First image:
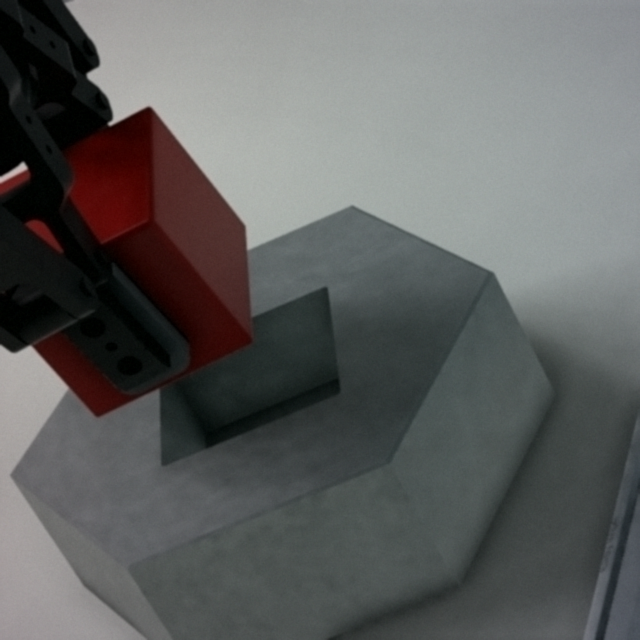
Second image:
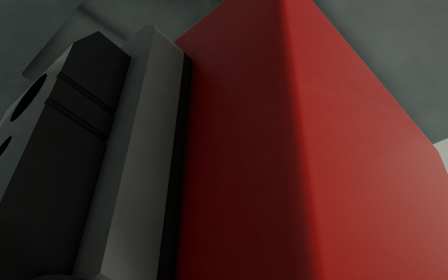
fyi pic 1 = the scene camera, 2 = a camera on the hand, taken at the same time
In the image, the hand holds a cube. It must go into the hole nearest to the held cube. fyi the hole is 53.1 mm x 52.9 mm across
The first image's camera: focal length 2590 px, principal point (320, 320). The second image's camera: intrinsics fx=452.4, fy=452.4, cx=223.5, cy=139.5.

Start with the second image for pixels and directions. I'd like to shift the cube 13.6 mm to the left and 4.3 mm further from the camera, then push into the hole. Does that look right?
No. Tilt the cube's tail end 9° further from the camera, pivoting on its leading end. Twist it 4° anticlockwise, as seen from its tail end. Then make that move, and slide it straight in.
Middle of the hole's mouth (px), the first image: (246, 374)
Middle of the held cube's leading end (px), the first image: (173, 321)
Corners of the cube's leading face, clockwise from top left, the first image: (97, 300), (247, 225), (255, 344), (96, 420)
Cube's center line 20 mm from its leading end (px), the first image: (133, 274)
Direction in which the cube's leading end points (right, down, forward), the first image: [0.50, 0.63, 0.59]
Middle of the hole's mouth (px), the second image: (187, 74)
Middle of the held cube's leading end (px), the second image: (252, 140)
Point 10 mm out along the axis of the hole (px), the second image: (184, 110)
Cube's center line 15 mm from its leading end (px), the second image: (253, 205)
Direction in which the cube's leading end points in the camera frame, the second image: [0.03, -0.71, 0.70]
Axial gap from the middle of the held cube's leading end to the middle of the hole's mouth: 20.1 mm
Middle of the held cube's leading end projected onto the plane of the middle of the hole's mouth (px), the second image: (250, 63)
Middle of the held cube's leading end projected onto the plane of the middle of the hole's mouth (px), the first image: (205, 375)
